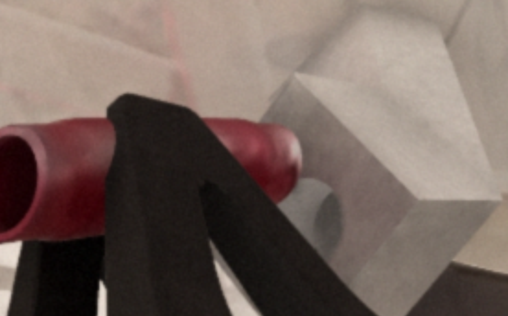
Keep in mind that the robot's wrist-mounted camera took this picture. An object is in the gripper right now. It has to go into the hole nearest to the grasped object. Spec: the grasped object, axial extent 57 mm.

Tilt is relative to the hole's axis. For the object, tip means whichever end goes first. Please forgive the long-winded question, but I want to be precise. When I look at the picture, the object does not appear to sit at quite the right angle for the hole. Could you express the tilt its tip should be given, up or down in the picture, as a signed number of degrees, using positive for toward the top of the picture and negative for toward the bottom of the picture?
-4°

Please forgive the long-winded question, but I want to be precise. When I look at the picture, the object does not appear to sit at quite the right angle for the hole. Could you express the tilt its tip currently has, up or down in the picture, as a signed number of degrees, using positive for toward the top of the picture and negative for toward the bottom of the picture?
+4°

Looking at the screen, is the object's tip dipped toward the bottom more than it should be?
No

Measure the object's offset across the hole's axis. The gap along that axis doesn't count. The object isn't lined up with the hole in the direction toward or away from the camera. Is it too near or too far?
Too far

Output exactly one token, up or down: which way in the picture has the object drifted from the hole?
up

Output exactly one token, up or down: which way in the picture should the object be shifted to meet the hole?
down

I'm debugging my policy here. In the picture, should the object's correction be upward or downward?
Downward
